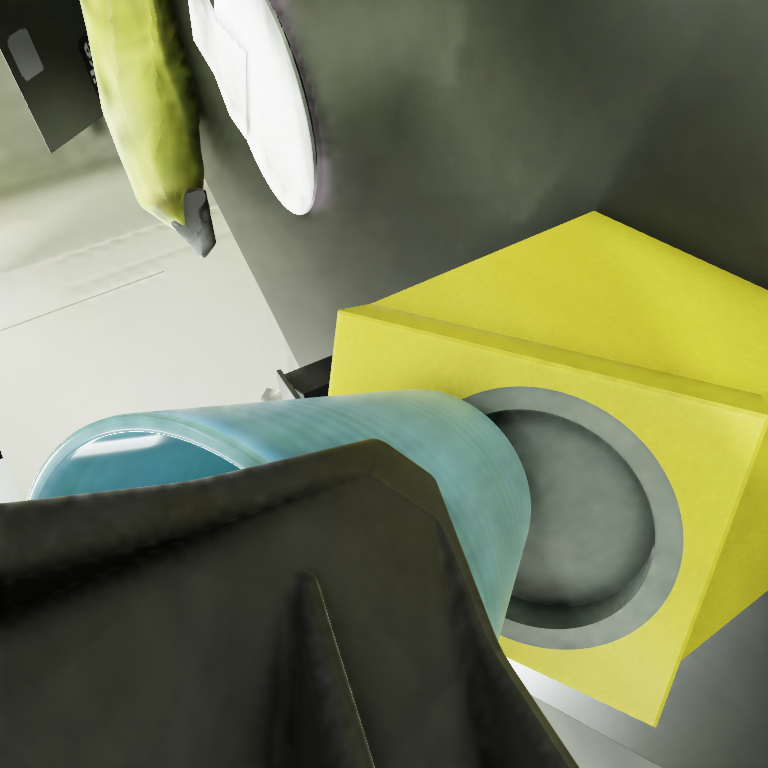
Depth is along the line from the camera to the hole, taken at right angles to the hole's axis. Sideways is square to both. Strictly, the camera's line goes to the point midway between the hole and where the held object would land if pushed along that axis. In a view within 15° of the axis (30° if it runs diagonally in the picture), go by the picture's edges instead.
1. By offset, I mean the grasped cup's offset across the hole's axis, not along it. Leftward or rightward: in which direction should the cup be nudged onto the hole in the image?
Rightward
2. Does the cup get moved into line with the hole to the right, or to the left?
right
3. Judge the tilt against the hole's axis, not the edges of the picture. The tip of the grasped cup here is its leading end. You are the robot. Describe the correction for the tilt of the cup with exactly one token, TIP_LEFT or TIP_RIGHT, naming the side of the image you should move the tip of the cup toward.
TIP_LEFT
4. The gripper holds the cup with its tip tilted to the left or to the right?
The tip is tilted to the right.
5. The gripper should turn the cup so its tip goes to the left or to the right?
So the tip goes to the left.
